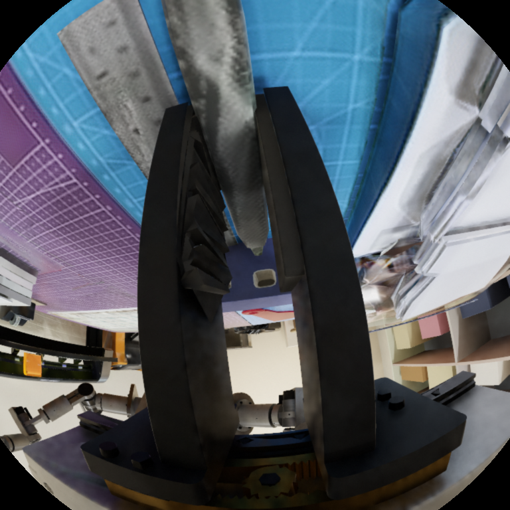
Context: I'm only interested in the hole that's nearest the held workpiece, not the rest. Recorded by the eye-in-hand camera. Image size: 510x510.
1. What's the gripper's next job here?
Move the held workpiece 8.3 mm towards the camera. Then push it straight in.
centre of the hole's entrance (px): (264, 278)
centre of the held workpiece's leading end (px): (258, 254)
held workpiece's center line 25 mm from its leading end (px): (253, 232)
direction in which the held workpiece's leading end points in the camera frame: [0.11, 0.41, 0.91]
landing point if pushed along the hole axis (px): (261, 266)
